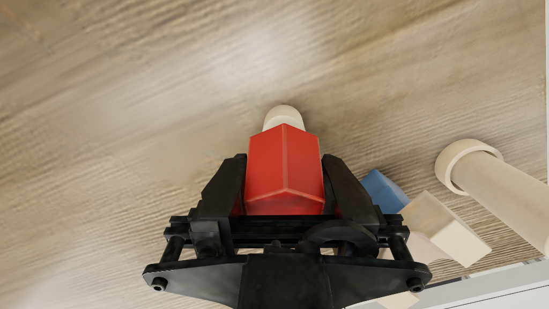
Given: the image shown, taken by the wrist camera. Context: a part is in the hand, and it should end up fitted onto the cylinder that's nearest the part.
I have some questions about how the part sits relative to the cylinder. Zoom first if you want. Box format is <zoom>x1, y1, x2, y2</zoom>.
<zoom>190, 70, 360, 240</zoom>
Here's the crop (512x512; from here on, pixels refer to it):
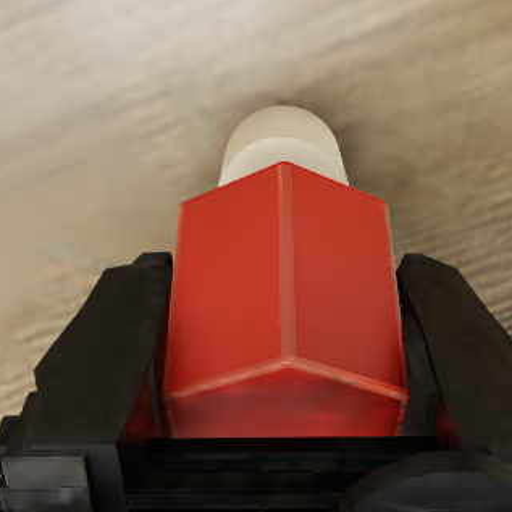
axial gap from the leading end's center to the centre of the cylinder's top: 16.6 mm
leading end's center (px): x=283, y=236
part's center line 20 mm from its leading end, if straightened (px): x=283, y=280
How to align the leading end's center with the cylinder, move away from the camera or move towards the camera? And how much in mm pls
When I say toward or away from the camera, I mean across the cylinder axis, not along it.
1.5 mm towards
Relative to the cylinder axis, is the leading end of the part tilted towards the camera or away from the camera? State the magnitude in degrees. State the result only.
31° towards
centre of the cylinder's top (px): x=283, y=201
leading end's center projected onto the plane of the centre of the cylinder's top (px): x=282, y=208
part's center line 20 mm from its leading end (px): x=284, y=325
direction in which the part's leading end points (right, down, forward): [0.01, -0.80, 0.59]
